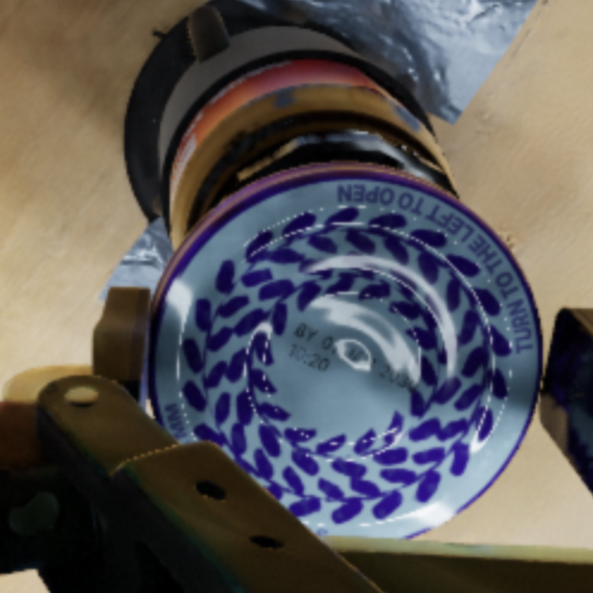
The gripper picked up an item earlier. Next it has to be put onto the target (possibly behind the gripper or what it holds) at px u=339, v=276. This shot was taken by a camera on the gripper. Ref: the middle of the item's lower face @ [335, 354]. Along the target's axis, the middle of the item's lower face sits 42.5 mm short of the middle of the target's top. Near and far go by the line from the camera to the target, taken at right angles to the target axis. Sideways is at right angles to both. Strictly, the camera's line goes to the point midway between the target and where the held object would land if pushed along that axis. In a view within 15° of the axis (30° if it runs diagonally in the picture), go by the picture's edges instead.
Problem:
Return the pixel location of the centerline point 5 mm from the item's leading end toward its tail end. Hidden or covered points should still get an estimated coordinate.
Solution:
[340, 362]
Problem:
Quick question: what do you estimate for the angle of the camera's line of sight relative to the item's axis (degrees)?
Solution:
18 degrees
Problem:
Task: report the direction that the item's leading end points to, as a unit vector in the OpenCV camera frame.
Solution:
[0.02, -0.18, 0.98]
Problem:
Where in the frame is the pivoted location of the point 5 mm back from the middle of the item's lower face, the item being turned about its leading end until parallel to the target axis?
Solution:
[340, 367]
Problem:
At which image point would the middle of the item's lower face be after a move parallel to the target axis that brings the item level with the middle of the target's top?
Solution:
[304, 271]
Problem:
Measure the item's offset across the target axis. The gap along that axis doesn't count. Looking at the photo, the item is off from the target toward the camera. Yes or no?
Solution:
Yes
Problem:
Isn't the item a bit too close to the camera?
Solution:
Yes
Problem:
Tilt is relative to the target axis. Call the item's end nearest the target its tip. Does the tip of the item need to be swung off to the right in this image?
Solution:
Yes.
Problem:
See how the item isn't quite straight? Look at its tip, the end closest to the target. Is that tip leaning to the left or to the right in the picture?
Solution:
Left
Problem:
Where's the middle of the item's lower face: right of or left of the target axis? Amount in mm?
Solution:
Left, 6 mm
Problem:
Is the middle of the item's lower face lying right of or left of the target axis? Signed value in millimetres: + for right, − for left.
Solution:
-6
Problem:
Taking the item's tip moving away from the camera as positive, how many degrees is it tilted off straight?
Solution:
8°
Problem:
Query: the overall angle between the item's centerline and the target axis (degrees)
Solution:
9 degrees
